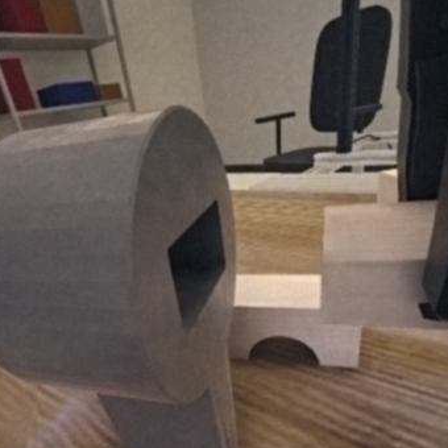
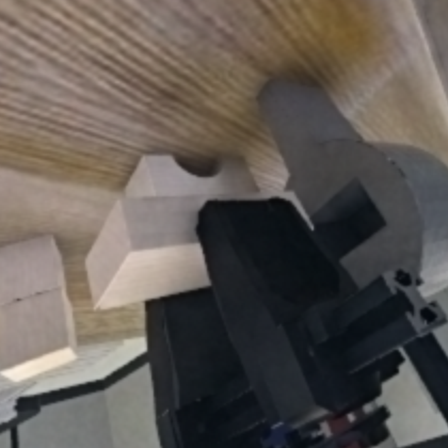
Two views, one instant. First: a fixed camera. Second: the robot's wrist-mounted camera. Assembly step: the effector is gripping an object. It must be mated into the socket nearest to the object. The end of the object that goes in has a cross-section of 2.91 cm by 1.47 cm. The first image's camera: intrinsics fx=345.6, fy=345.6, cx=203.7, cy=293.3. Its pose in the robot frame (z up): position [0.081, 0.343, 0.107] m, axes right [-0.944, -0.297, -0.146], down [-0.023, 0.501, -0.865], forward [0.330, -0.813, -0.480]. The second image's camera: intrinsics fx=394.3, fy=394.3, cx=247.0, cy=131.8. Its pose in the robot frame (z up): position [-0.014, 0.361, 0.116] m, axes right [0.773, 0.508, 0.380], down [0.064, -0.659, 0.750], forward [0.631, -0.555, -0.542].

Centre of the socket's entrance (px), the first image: [203, 260]
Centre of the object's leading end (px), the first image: [322, 259]
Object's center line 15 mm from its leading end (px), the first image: [398, 258]
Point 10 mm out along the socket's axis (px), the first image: [245, 260]
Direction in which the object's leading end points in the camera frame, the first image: [-0.94, -0.02, 0.33]
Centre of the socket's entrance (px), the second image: [339, 224]
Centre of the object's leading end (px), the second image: [280, 233]
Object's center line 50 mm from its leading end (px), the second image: [142, 251]
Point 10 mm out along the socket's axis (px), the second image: [322, 227]
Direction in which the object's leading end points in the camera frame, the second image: [0.77, 0.06, 0.63]
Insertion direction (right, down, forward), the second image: [0.77, 0.06, 0.63]
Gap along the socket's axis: 26.4 mm
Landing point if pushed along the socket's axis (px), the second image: [329, 226]
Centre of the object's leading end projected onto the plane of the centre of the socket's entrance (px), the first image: [209, 260]
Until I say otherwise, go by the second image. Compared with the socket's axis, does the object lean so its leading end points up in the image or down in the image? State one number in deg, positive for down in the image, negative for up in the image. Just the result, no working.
0
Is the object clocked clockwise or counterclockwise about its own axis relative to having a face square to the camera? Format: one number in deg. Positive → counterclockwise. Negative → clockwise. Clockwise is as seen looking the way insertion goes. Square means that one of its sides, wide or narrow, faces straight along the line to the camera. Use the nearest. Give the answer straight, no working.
27
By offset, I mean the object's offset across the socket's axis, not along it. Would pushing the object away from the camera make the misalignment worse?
Yes
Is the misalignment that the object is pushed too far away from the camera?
Yes
